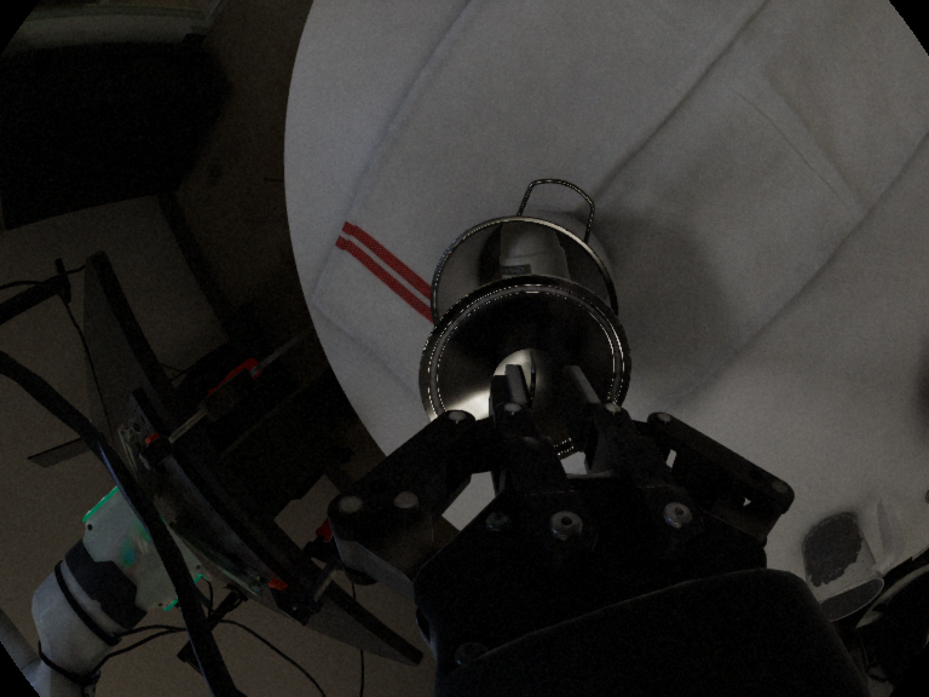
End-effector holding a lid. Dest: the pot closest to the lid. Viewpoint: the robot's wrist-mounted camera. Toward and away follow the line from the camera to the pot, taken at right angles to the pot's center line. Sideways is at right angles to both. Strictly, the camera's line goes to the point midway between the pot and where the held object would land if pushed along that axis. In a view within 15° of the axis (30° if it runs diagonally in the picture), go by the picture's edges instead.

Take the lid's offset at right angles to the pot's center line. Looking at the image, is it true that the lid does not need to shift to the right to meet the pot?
Yes
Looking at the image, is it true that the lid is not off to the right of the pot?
No
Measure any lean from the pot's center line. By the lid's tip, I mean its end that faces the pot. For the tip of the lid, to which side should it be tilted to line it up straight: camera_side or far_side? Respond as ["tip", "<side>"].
["tip", "camera_side"]
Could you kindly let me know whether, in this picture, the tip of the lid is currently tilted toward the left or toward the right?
The tip is tilted toward the left.
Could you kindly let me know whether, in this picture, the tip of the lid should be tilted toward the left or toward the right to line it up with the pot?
The tip should be tilted toward the right.
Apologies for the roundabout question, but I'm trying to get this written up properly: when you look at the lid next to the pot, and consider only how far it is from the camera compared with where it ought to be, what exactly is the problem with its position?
It's too far from the camera
